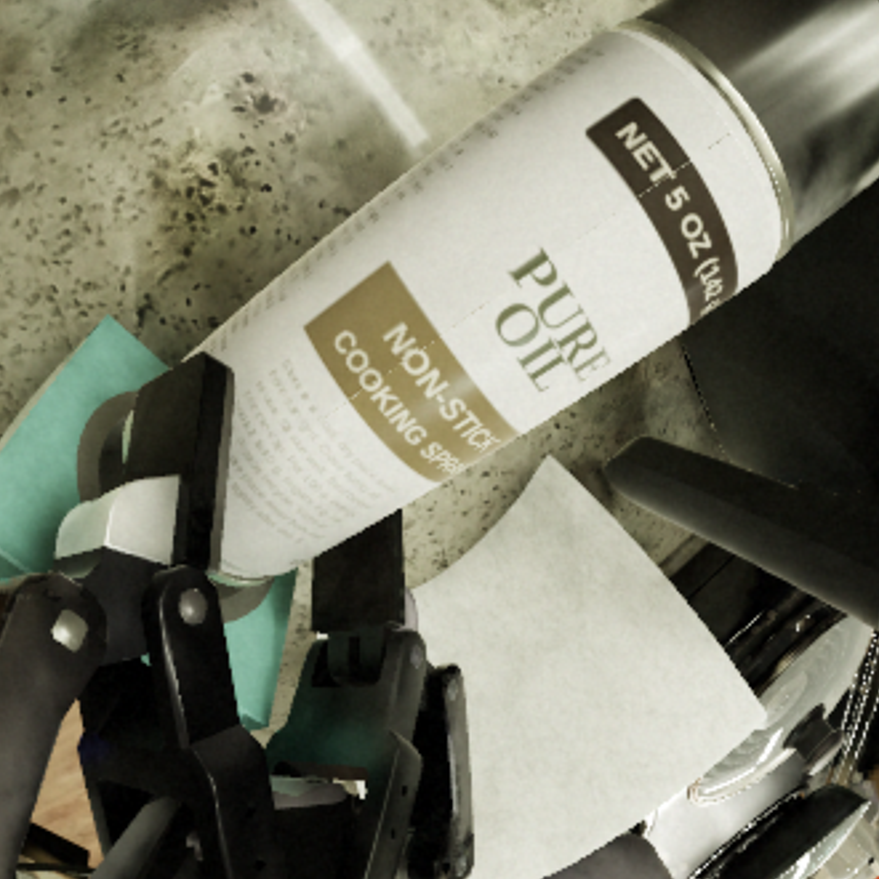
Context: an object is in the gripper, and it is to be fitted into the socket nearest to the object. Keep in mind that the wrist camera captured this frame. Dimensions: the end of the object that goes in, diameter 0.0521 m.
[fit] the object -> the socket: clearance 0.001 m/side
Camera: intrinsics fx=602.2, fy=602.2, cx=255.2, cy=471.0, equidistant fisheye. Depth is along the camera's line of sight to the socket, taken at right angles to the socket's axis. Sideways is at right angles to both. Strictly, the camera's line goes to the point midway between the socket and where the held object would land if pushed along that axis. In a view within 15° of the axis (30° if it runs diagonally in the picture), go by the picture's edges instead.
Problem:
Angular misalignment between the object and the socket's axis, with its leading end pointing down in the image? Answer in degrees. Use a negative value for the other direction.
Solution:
1.5

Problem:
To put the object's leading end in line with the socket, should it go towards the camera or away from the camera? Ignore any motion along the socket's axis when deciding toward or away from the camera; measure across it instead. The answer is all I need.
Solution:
Away

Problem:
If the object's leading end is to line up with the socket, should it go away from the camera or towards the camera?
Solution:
Away

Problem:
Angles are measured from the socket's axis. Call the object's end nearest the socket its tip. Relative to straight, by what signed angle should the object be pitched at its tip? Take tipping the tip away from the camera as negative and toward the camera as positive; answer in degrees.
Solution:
-4.4°

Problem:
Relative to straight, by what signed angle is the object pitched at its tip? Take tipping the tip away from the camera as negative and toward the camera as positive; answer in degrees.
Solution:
+4.4°
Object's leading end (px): (210, 486)
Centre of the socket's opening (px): (188, 499)
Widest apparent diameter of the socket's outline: 210 px
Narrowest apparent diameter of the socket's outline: 139 px
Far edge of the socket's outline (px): (239, 465)
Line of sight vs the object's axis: 55.3°
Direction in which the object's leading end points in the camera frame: [-0.71, 0.49, 0.50]
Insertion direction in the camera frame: [-0.69, 0.45, 0.57]
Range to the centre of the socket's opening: 15.6 cm
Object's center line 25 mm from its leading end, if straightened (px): (287, 435)
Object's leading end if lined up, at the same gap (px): (225, 475)
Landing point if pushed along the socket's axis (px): (173, 511)
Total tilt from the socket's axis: 4.7°
